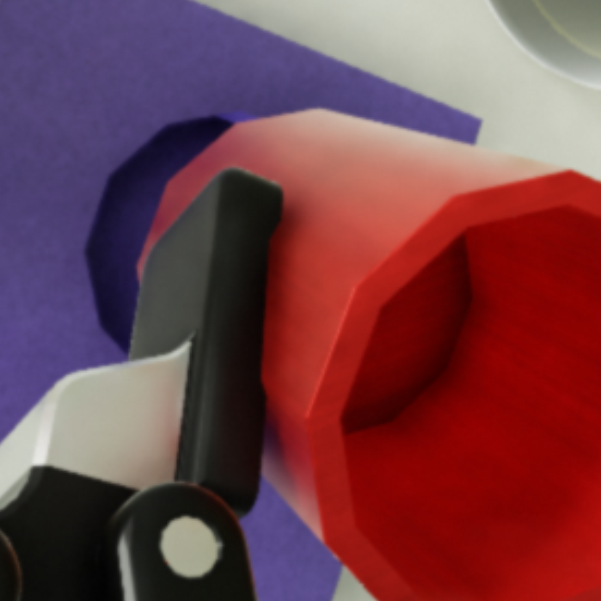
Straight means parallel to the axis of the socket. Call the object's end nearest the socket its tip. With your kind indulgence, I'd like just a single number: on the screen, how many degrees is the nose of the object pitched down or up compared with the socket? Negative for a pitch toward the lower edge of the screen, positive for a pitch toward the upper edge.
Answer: +6.3°
